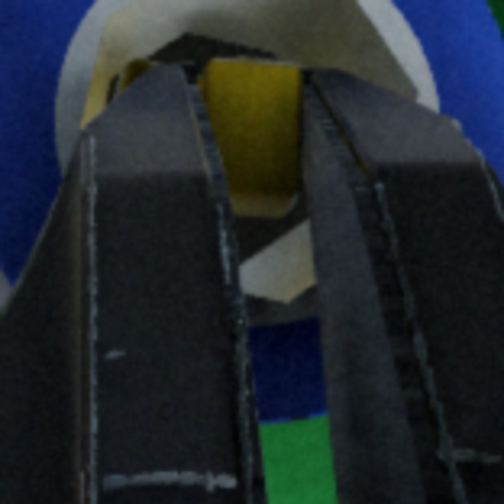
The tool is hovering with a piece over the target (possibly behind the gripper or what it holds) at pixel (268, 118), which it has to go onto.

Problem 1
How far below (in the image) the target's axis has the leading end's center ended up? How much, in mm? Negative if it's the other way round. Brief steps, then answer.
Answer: Leading end at (245, 150), target at (268, 118)
Gap along the axis ≈ 8.7 mm
Pushed straight on, it lands at (227, 160)
Its miss has a component of 43.2 px down in the image
Scale that way ≈ 11.31 px/mm
Offset = 43.2 / 11.31 = 3.8 mm
Final answer: 3.8
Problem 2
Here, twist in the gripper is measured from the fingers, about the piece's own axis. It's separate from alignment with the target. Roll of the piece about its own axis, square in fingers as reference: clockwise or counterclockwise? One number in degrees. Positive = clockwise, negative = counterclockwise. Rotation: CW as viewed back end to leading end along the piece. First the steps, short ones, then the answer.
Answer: Across its leading end, its midline runs from (197, 147) to (293, 154)
Square in the fingers, that would run from (197, 152) to (293, 149)
So it's rolled about 6° clockwise
Final answer: 6
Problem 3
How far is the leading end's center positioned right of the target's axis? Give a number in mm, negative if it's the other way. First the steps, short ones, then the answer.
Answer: Leading end at (245, 150), target at (268, 118)
Gap along the axis ≈ 8.7 mm
Pushed straight on, it lands at (227, 160)
Its miss has a component of 41.2 px left
Scale that way ≈ 11.04 px/mm
Offset = 41.2 / 11.04 = 3.7 mm
Final answer: -3.7
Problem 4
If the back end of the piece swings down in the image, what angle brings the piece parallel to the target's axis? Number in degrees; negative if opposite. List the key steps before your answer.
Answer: Leading end at (245, 150)
10 mm back along its center line: (254, 116)
If it were straight, that would be at (268, 137)
The difference has a component of 20.8 px up in the image
At about 13.33 px/mm, that's 20.8 / 13.33 = 1.6 mm
Its back end leans asin(1.6 / 10) = 9° that way, so its leading end points down in the image
Final answer: 9
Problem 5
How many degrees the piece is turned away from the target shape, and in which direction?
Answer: 2° counterclockwise
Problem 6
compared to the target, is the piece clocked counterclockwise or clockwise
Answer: counterclockwise
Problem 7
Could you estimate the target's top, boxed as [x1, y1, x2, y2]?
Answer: [216, 51, 317, 186]
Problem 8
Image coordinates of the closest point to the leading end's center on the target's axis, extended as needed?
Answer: (288, 105)
